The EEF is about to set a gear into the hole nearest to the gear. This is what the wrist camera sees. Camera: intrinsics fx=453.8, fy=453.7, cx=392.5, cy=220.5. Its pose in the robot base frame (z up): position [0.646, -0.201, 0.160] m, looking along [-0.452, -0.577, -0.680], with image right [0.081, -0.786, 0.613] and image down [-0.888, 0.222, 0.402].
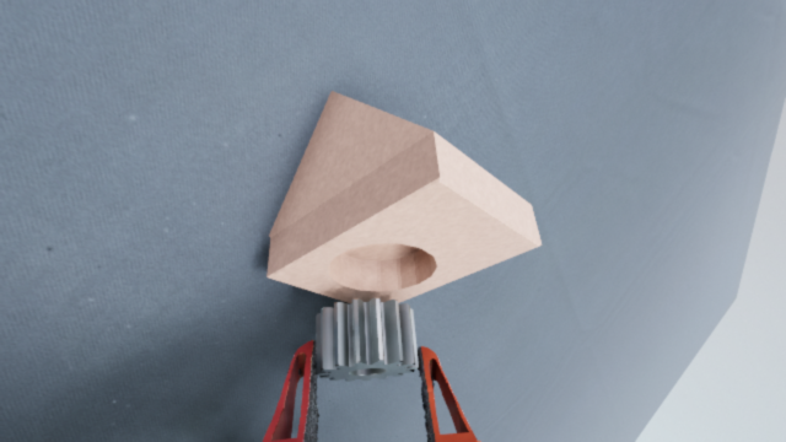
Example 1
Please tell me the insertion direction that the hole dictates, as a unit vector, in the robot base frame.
[0.51, -0.45, -0.73]
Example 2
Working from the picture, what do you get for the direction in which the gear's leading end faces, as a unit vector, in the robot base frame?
[0.56, -0.41, -0.72]
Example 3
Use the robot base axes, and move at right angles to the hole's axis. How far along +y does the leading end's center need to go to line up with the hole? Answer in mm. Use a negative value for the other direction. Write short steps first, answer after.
Move right ≈ 8.0 mm, along [0.09, -0.82, 0.56]
Move to the far side ≈ -28.8 mm, along [-0.85, -0.35, -0.38]
y: 8.0 × -0.82 + -28.8 × -0.35 = 3.5 mm
So: +3.5
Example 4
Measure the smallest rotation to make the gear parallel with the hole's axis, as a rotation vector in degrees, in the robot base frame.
[-1, 2, -2]
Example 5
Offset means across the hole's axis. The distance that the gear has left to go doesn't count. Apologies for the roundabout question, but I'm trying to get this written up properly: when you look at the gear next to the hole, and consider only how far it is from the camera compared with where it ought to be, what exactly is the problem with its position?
It's too far from the camera
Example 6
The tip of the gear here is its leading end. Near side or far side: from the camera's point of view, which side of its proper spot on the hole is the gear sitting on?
Far side
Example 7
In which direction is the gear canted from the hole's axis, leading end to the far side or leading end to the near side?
Near side
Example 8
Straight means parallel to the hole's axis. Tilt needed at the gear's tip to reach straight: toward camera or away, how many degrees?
Away, 3°
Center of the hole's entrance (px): x=382, y=269
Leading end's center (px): x=365, y=313
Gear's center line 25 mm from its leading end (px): x=367, y=371
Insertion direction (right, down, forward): [-0.06, -0.85, 0.53]
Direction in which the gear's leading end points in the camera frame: [-0.08, -0.88, 0.47]
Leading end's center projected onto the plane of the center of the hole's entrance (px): x=364, y=298
